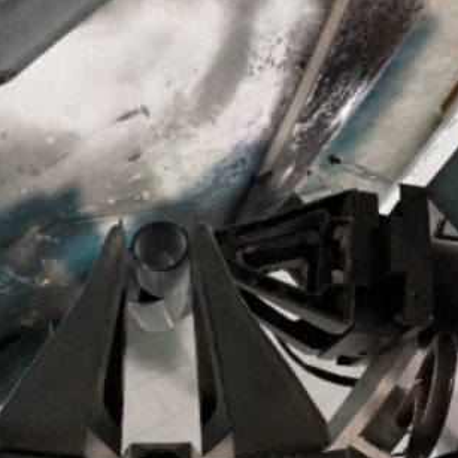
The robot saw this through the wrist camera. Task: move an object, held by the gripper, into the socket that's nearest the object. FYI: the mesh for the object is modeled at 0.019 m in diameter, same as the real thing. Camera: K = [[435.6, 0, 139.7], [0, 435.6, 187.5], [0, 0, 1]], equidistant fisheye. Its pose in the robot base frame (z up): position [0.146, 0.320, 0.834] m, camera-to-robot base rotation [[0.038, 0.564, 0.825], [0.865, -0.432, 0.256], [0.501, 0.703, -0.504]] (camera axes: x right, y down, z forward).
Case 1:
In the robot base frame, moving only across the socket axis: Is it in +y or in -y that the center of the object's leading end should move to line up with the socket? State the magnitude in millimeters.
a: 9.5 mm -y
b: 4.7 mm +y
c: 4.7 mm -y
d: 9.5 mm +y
c

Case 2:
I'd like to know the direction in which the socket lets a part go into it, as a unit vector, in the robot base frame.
[0.99, 0.13, 0.01]

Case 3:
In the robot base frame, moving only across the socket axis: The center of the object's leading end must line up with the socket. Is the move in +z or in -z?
-z

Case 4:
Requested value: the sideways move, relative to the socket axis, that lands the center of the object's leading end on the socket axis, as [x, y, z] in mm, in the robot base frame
[0.7, -4.7, -8.6]

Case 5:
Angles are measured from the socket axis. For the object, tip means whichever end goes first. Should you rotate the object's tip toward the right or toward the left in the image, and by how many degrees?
Toward the right, 4°

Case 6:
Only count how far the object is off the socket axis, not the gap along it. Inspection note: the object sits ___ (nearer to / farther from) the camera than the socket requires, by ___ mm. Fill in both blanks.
Nearer to, 7.5 mm

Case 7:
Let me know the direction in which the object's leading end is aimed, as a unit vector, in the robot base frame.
[1.00, 0.05, 0.02]

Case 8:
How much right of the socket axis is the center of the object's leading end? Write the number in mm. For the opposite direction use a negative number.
6.4

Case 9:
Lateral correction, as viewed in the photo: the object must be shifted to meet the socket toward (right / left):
Left

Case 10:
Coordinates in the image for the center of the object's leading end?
(163, 273)

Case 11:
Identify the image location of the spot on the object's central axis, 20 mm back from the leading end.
(160, 249)

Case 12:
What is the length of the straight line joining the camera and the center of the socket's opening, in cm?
17.6 cm

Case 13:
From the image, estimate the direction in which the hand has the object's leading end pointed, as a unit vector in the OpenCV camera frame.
[0.09, 0.55, 0.83]

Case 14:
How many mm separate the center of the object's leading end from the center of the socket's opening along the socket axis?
12.7 mm

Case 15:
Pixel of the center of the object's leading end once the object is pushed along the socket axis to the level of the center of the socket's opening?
(167, 283)

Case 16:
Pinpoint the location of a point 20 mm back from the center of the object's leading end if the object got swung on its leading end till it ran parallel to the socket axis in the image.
(156, 252)
